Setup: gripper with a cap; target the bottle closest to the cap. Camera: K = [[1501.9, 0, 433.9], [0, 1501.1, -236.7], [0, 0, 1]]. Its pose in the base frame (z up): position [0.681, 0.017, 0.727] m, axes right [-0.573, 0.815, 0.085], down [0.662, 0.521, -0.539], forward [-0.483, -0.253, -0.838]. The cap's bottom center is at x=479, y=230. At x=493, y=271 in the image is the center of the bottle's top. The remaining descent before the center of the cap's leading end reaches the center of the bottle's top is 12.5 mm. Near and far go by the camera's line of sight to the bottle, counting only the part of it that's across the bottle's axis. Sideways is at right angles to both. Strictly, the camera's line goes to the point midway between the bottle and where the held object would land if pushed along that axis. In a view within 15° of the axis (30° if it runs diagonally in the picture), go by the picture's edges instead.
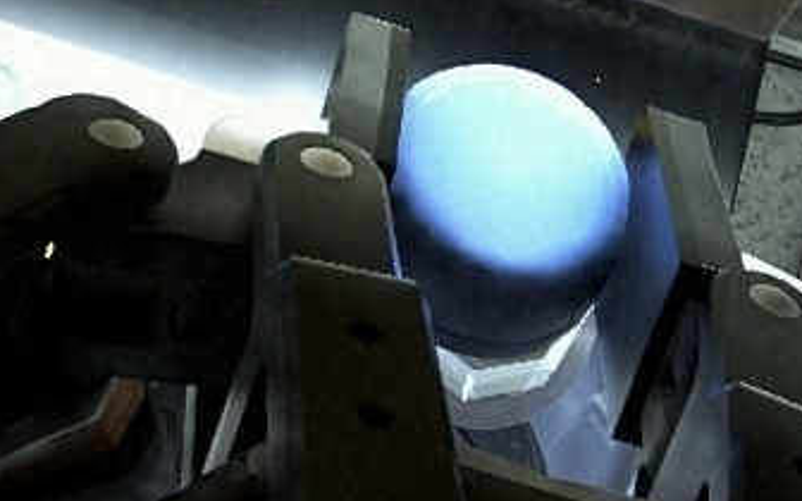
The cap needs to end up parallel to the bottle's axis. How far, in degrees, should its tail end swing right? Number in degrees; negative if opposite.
-2

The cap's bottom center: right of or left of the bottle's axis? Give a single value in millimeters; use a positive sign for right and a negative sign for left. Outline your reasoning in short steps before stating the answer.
Bottom at x=479, y=230, bottle at x=493, y=271
Gap along the axis ≈ 12.5 mm
Pushed straight on, it lands at x=468, y=257
Its miss has a component of 28.8 px left
Scale that way ≈ 7.94 px/mm
Offset = 28.8 / 7.94 = 3.6 mm
=> -3.6

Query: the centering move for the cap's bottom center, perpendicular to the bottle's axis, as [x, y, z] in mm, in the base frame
[-0.5, 3.6, 0.0]

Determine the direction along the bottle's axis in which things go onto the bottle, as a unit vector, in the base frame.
[0.00, 0.00, -1.00]

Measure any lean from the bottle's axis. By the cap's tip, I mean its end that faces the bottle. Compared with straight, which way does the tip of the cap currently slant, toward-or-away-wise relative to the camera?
Toward the camera

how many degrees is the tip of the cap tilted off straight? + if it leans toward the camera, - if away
+16°

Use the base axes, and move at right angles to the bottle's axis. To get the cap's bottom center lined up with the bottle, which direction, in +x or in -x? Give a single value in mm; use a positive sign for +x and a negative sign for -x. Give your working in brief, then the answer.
Move right ≈ 3.6 mm, along [-0.19, 0.98, 0.00]
Move away from the camera ≈ -0.2 mm, along [-0.98, -0.19, 0.00]
x: 3.6 × -0.19 + -0.2 × -0.98 = -0.5 mm
=> -0.5

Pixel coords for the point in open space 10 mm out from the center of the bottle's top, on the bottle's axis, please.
x=503, y=250

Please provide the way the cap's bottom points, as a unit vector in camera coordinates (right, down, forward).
[-0.23, 0.71, 0.67]

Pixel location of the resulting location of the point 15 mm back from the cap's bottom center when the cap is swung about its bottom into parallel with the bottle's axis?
x=493, y=193
